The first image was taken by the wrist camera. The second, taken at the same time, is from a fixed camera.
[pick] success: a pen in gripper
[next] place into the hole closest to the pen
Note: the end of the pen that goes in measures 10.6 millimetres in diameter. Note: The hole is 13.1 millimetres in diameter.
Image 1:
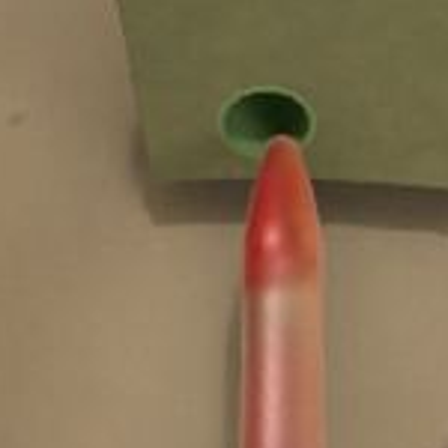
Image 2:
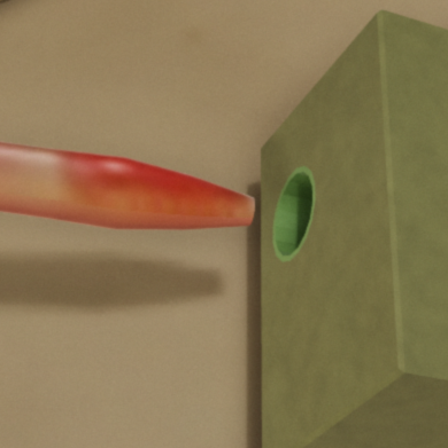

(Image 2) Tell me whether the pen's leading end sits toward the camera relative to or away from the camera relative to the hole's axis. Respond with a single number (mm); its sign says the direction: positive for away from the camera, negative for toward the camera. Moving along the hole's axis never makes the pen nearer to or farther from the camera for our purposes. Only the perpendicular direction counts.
-2.8

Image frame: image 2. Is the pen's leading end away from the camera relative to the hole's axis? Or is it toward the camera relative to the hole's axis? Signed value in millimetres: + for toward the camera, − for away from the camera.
2.8

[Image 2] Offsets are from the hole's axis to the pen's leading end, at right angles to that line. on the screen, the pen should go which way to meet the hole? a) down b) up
b

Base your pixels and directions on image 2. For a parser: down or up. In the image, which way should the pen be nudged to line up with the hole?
up

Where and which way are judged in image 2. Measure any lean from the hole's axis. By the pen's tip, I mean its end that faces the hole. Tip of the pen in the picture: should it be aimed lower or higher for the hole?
lower

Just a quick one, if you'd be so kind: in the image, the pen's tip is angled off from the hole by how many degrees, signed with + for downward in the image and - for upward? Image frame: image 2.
-4°

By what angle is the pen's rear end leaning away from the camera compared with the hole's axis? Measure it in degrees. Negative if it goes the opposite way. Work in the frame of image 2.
7

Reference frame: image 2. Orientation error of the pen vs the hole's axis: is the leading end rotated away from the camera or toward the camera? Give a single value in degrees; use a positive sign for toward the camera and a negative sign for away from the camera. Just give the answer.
7
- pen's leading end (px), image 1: (282, 145)
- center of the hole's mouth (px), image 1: (266, 124)
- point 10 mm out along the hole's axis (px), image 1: (265, 161)
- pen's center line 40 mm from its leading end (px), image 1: (282, 382)
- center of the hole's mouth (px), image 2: (293, 213)
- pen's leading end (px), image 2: (250, 211)
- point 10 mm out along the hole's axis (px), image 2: (233, 200)
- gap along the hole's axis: 8.0 mm
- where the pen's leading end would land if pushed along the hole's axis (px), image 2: (298, 222)
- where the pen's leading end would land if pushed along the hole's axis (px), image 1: (282, 115)
